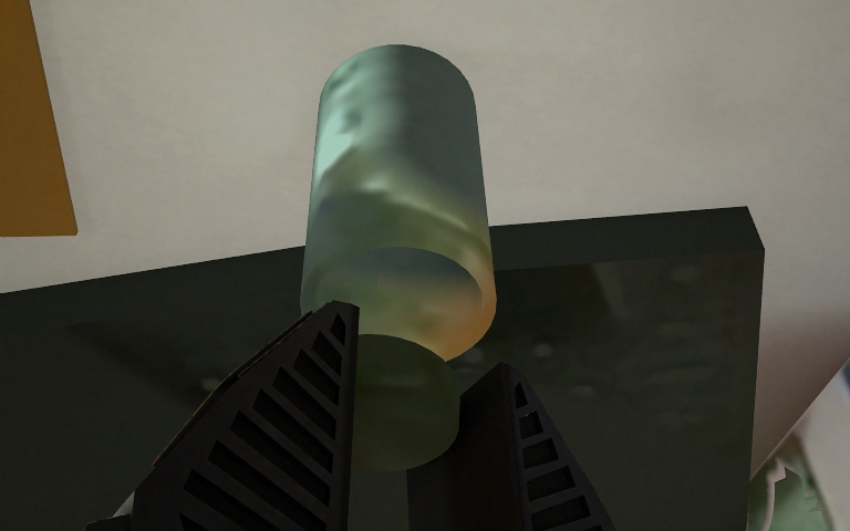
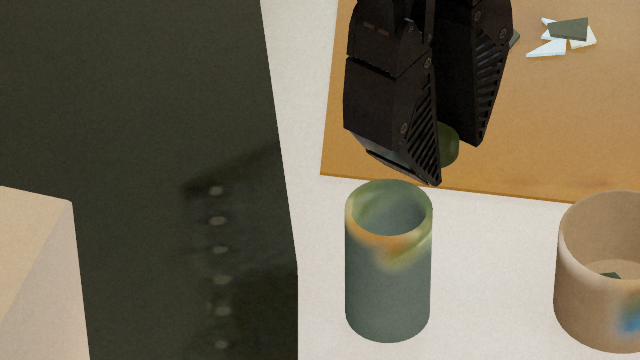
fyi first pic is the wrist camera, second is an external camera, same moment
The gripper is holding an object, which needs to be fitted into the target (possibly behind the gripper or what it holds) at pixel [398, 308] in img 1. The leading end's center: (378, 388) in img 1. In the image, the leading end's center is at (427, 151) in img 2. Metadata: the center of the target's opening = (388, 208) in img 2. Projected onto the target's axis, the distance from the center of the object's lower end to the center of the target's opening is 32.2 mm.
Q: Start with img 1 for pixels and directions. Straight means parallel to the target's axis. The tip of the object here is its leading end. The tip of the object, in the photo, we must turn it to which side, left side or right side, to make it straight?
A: left
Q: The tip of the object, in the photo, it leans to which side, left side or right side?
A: right
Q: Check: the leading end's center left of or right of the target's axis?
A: Left
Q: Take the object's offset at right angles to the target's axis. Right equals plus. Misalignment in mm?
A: -3.5 mm
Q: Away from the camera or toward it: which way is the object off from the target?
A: toward
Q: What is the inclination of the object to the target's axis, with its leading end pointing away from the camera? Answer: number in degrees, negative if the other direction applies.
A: +1
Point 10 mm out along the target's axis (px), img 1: (398, 348)
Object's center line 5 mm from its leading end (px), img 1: (375, 413)
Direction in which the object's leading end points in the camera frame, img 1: [0.06, -0.68, 0.73]
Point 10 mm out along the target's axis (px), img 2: (388, 192)
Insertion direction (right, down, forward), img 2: [0.01, 0.72, 0.70]
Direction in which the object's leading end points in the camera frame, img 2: [-0.02, 0.77, 0.63]
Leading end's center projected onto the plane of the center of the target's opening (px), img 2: (426, 205)
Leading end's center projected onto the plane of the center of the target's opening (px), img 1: (380, 248)
